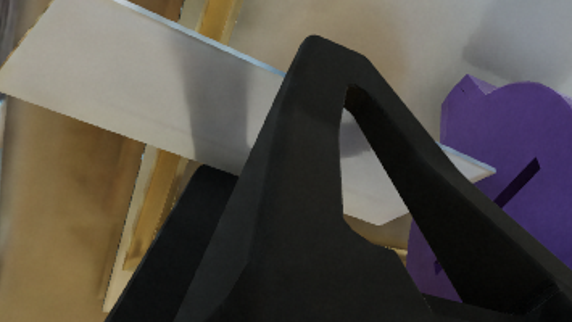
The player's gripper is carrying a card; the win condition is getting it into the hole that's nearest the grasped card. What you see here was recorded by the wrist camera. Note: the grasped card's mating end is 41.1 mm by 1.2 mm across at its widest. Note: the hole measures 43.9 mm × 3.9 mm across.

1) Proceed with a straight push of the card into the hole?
Not yet. Swing the card's back end 10° to the far side, pivoting on its leading end. Roll it 17° counterclockwise, as seen from its back end. Then guide it straight in.
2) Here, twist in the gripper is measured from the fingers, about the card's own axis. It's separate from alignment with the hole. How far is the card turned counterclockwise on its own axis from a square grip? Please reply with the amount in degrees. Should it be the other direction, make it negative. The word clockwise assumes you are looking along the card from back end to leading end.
-16
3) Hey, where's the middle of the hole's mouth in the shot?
(483, 219)
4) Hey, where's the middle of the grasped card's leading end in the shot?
(434, 199)
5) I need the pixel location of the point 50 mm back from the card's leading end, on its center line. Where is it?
(254, 127)
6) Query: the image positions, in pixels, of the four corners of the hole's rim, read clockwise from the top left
(536, 155), (540, 168), (435, 276), (433, 263)
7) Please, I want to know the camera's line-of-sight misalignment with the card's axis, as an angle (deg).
51°
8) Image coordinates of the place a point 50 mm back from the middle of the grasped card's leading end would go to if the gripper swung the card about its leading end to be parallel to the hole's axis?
(239, 131)
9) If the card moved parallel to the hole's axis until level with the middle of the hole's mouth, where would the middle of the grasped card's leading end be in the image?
(482, 216)
